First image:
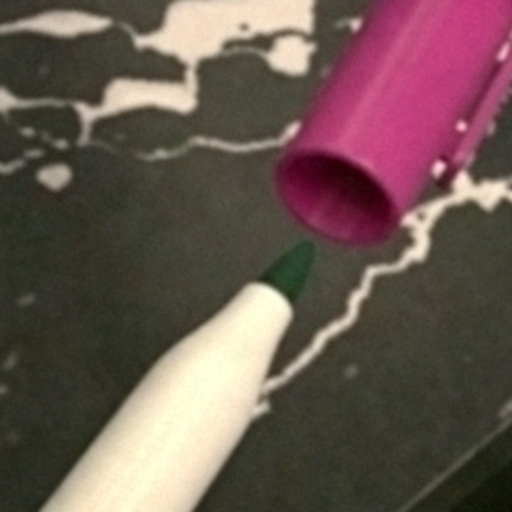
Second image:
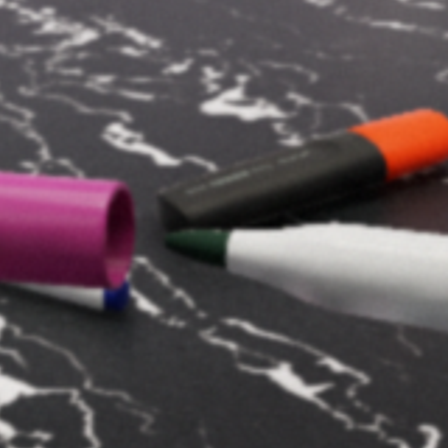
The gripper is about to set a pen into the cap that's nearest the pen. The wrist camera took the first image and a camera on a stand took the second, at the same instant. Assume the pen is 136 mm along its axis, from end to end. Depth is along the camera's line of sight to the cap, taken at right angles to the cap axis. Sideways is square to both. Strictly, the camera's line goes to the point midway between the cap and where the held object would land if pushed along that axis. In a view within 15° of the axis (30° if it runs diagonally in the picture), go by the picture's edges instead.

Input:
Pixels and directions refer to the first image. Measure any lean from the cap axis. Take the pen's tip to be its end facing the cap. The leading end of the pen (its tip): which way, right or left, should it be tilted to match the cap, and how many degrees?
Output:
Left, 4°
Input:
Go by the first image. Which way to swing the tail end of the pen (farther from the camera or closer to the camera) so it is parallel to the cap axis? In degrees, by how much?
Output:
Closer, 2 degrees
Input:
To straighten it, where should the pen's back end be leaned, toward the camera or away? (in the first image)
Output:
It should be leaned toward the camera.
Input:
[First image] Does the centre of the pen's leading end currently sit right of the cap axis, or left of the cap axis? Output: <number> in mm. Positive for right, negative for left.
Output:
0.1
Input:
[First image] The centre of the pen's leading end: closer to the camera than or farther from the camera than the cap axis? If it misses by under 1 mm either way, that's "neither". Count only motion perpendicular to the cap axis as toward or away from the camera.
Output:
neither
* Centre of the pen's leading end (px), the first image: (312,241)
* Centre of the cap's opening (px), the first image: (336,198)
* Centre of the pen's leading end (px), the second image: (164,240)
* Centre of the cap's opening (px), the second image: (119,235)
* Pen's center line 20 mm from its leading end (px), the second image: (372,272)
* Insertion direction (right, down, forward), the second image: [-0.93, -0.02, 0.38]
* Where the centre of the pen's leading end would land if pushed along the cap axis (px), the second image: (119,237)
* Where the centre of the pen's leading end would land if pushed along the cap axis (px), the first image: (336,200)
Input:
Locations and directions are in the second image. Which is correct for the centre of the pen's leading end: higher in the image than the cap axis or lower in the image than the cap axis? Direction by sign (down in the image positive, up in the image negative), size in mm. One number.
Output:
0.1
